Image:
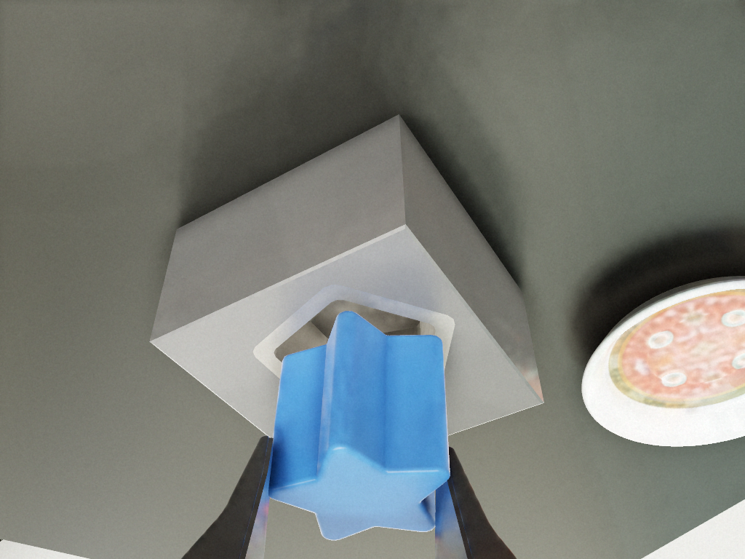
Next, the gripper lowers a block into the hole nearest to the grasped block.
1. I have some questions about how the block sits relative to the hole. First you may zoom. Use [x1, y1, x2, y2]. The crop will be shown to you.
[200, 240, 500, 540]
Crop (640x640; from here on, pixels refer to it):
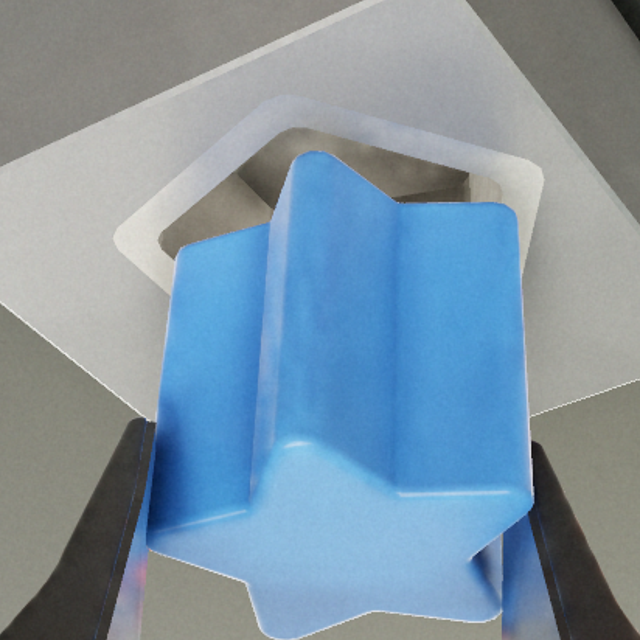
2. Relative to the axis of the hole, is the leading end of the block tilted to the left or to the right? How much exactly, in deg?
2° right
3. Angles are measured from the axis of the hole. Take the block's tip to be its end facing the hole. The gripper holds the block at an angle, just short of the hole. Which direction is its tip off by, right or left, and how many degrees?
Right, 2 degrees
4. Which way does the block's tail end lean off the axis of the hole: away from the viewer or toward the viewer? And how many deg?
0°
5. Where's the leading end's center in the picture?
[355, 265]
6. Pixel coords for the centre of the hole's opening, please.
[339, 248]
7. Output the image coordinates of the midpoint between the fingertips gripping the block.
[342, 473]
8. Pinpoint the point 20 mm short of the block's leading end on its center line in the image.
[351, 400]
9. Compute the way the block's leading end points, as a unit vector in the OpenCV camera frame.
[0.02, -0.71, 0.70]
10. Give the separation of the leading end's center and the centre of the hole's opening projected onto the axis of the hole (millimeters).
3
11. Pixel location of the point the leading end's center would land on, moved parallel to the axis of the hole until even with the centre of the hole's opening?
[355, 248]
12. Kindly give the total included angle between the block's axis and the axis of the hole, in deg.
2
